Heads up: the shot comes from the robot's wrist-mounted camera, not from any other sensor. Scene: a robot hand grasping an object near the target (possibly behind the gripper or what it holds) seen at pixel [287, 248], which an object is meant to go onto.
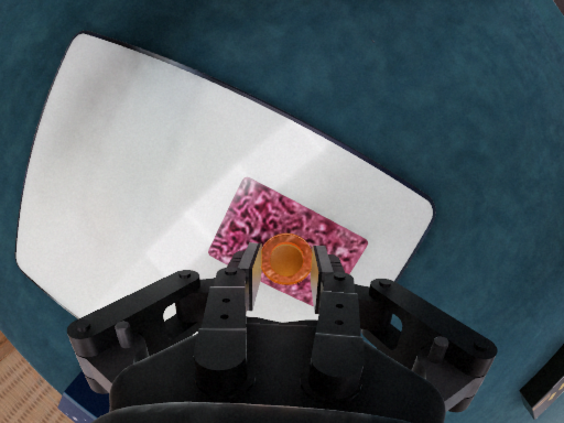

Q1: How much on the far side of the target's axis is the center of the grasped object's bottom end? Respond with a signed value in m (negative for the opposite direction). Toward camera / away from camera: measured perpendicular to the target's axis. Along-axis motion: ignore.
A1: -0.0004

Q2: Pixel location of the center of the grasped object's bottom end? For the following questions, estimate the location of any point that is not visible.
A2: (286, 257)

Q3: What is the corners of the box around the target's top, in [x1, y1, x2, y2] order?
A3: [206, 174, 370, 311]

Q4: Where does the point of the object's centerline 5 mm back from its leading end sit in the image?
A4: (286, 260)

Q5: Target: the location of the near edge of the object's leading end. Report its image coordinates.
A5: (287, 232)

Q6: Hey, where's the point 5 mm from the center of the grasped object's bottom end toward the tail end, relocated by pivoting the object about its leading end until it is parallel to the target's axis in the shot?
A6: (286, 261)

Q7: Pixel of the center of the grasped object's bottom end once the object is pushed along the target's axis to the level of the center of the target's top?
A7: (286, 248)
